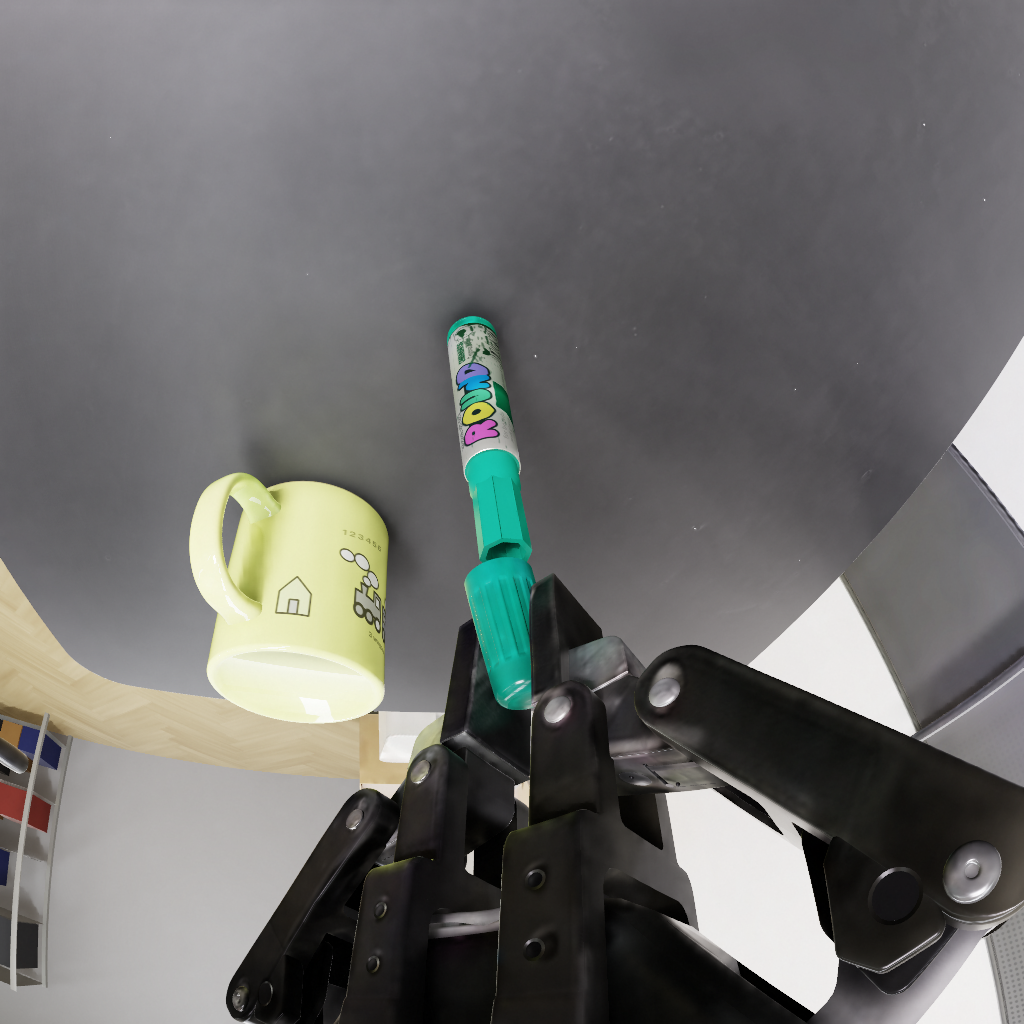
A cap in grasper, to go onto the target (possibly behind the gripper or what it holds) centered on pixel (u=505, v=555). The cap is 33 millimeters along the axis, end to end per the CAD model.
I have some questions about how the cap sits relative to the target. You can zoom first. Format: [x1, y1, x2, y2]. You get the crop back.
[360, 520, 610, 770]
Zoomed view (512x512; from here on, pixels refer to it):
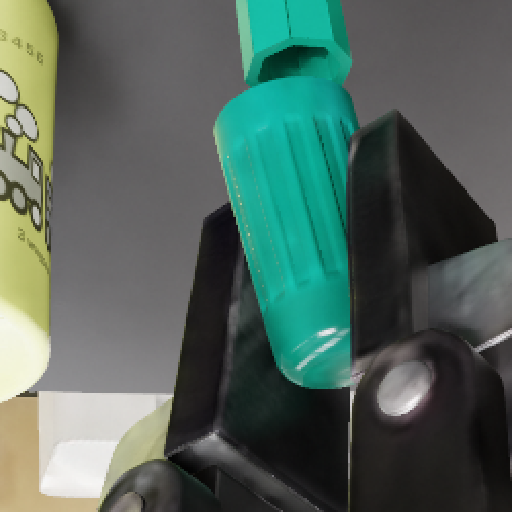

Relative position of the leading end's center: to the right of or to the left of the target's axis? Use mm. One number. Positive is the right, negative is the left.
-3

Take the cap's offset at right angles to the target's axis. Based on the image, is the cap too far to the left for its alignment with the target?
Yes

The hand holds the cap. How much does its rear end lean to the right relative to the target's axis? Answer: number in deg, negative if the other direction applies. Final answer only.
5.3

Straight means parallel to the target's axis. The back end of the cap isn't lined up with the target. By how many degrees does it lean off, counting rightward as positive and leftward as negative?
+5.3°

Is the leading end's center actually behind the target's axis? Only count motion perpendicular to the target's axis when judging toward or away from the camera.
yes

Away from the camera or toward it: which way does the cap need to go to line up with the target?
toward

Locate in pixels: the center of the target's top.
[298, 72]

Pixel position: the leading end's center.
[283, 120]

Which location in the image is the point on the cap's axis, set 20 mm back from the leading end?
[321, 263]

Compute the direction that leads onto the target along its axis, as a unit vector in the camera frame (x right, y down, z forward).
[-0.13, -0.72, 0.68]

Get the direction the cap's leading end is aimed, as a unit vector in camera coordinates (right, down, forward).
[-0.22, -0.72, 0.66]

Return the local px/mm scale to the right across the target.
8.4

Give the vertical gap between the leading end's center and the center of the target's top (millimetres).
3

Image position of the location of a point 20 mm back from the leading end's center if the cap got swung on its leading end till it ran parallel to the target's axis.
[304, 265]

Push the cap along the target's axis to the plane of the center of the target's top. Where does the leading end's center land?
[280, 98]
